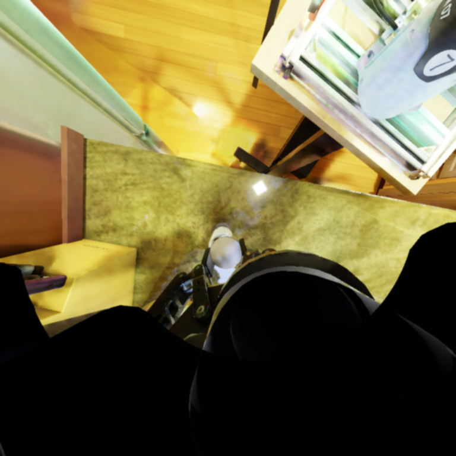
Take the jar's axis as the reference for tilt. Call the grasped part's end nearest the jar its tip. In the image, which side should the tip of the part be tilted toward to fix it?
Left
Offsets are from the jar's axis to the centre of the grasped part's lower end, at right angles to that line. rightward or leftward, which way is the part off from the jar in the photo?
rightward
